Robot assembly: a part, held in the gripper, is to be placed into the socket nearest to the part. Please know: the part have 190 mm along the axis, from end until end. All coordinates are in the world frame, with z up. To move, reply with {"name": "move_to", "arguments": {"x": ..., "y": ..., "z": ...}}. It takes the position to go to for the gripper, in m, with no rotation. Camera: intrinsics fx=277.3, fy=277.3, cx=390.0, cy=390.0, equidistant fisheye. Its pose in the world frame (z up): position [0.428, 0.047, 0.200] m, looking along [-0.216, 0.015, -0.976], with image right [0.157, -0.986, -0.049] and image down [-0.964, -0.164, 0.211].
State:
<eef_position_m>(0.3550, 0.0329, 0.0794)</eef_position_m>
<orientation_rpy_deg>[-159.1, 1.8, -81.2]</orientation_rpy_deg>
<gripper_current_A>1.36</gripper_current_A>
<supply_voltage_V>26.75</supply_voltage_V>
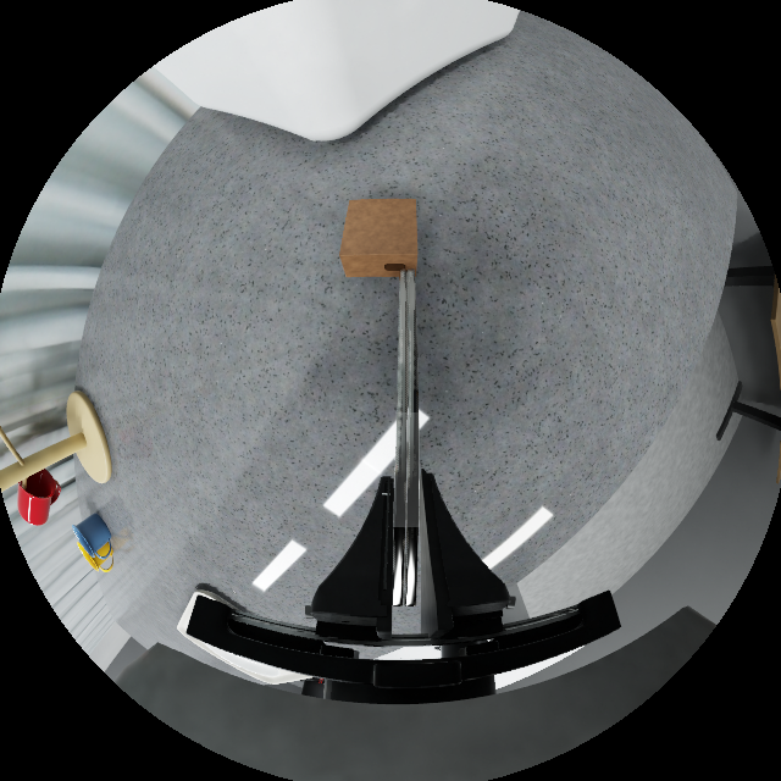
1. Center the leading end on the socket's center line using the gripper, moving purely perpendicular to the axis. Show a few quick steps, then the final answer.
Now at (0.3550, 0.0329, 0.0794)
Move by (-0.0011, 0.0066, -0.0001)
x: 0.3550 - 0.0011 = 0.3539
y: 0.0329 + 0.0066 = 0.0395
z: 0.0794 - 0.0001 = 0.0793
Answer: {"name": "move_to", "arguments": {"x": 0.3539, "y": 0.0395, "z": 0.0793}}
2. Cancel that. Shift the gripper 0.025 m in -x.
{"name": "move_to", "arguments": {"x": 0.3300, "y": 0.0329, "z": 0.0794}}
